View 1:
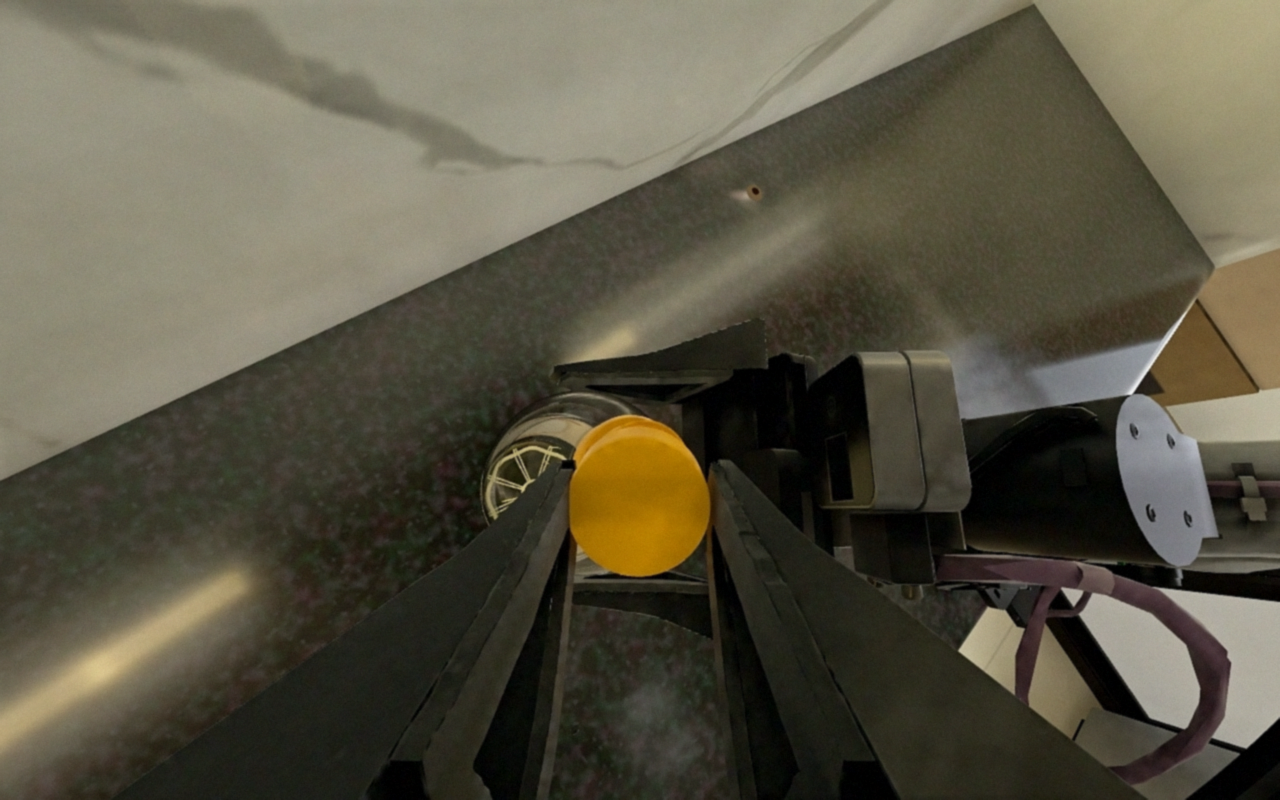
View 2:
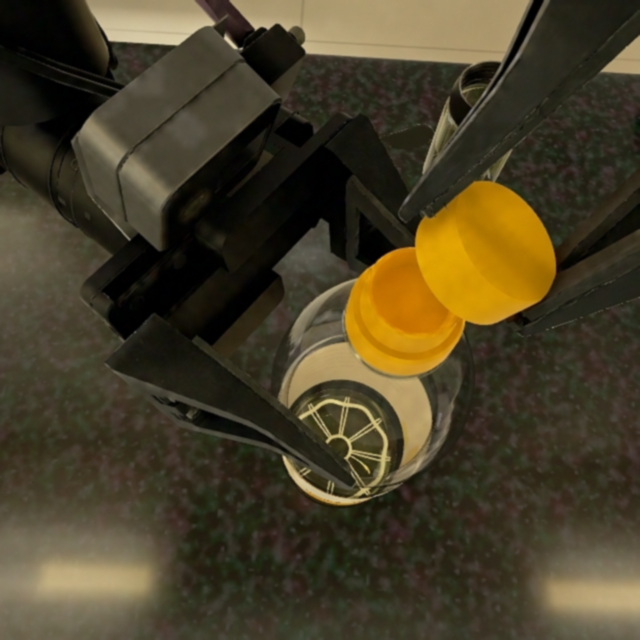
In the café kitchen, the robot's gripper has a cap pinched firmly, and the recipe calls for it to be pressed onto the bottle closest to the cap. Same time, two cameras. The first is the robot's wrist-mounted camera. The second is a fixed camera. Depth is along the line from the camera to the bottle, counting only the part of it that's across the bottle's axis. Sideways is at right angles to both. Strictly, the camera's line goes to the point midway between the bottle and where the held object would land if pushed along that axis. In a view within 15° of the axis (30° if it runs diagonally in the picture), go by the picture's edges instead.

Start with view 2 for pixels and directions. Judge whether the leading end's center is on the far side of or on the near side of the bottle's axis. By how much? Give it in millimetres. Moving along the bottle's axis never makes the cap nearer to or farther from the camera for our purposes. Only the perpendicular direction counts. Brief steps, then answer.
View 2: leading end at (466, 264), bottle at (416, 290)
View 1: leading end at (638, 491), bottle at (647, 467)
Let g be the gap along the axis, d the offset away from view 2's camera, and s the offset to the right in view 2
s ≈ 7.3 mm
In view 2 it looks 10.0 mm out along the axis: 0.46 g + 0.89 d - 0.05 s = 10.0
In view 1 it looks 4.7 mm across the axis (down is positive): 1.0 d - 0.09 s = 4.7
Solving: g = 12.2 mm, d = 5.4 mm
Answer: Far side, 5.4 mm
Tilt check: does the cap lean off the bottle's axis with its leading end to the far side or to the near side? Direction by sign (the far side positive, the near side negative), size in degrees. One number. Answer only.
-15
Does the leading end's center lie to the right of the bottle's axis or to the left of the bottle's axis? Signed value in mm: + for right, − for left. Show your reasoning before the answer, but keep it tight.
Leading end at (466, 264), bottle at (416, 290)
Gap along the axis ≈ 12.3 mm
Pushed straight on, it lands at (452, 287)
Its miss has a component of 30.2 px right
Scale that way ≈ 4.1 px/mm
Offset = 30.2 / 4.1 = 7.4 mm
Answer: 7.4
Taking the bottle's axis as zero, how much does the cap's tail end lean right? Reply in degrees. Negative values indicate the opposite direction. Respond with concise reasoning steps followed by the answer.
Leading end at (466, 264)
10 mm back along its center line: (499, 244)
If it were straight, that would be at (480, 242)
The difference has a component of 17.7 px right
At about 4.87 px/mm, that's 17.7 / 4.87 = 3.6 mm
Its tail end leans asin(3.6 / 10) = 21° that way, so its leading end points left
Answer: 21
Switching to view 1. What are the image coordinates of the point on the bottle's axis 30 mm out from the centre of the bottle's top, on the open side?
(699, 455)
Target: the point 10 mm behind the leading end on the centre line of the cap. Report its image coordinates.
(638, 504)
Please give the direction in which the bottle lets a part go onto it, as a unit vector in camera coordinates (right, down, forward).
[-0.32, 0.21, 0.92]
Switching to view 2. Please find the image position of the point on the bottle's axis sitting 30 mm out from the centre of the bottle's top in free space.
(447, 226)
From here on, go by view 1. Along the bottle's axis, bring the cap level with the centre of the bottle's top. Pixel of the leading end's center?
(623, 492)
